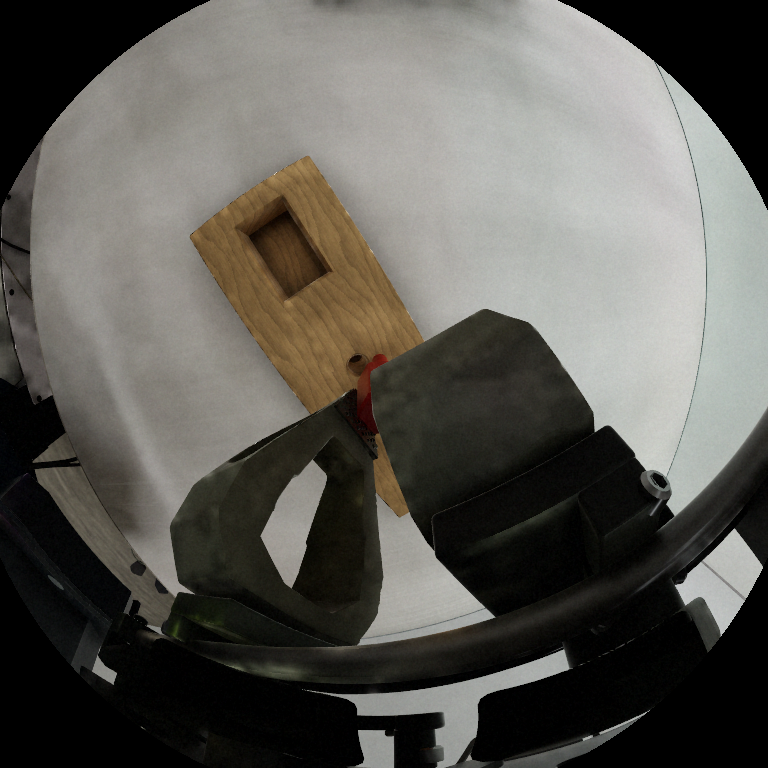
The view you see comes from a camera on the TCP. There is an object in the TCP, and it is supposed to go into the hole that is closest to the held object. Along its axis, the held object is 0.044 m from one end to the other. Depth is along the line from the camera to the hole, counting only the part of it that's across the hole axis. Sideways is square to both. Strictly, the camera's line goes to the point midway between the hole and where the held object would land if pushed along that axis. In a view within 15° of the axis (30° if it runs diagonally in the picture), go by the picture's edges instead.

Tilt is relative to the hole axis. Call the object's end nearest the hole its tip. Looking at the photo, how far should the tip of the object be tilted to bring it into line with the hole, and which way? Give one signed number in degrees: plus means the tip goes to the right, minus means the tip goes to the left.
-11°
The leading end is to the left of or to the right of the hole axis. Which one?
right
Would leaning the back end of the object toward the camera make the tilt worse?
No
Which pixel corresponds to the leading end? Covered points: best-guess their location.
[379, 356]
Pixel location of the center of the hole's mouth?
[358, 365]
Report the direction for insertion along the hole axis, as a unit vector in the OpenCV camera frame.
[-0.19, -0.31, 0.93]
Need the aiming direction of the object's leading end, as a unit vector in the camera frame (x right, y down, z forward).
[-0.07, -0.49, 0.87]
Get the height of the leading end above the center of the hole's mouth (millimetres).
1.7
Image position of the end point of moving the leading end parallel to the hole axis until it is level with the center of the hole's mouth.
[378, 355]
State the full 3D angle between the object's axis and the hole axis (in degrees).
13
